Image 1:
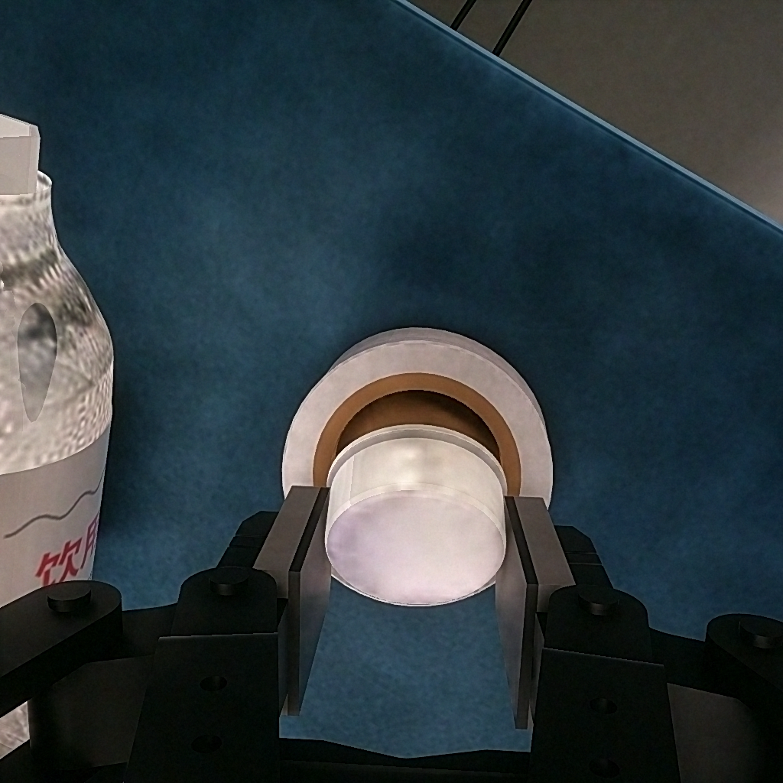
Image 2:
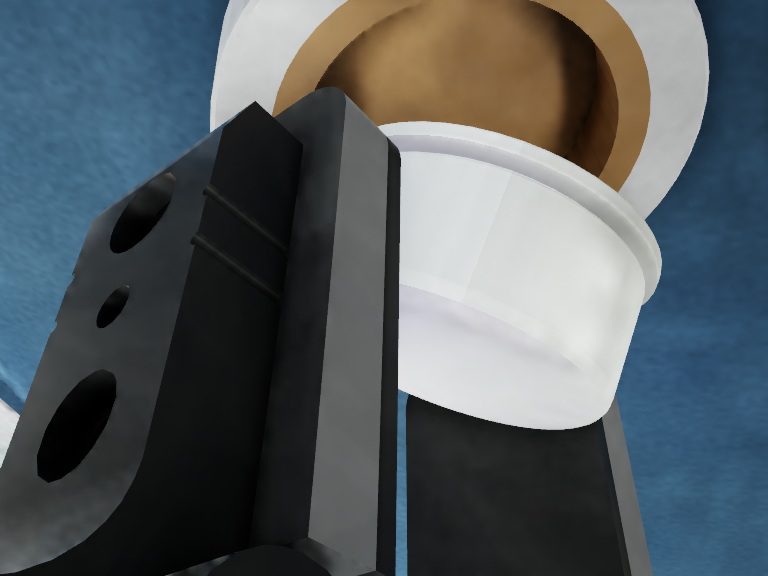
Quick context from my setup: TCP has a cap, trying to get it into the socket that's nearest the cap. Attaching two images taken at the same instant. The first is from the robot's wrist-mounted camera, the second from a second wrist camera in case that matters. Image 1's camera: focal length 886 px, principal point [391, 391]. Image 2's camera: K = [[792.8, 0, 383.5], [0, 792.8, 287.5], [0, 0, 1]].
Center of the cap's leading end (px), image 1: [416, 489]
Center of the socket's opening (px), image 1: [416, 476]
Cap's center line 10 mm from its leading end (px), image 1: [415, 533]
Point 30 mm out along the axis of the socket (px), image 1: [412, 516]
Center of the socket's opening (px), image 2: [460, 145]
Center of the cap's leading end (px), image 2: [488, 229]
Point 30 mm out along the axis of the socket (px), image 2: [514, 366]
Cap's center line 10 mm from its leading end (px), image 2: [452, 323]
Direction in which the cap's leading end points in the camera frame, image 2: [0.36, -0.86, 0.35]
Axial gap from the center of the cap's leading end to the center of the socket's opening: 13.6 mm
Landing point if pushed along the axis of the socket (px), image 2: [467, 144]
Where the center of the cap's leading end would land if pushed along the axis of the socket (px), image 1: [418, 473]
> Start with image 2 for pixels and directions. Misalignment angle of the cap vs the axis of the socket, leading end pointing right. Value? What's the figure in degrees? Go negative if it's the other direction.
30
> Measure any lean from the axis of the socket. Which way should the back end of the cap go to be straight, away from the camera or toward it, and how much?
Toward the camera, 16 degrees.
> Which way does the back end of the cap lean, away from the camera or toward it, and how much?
Away from the camera, 16 degrees.
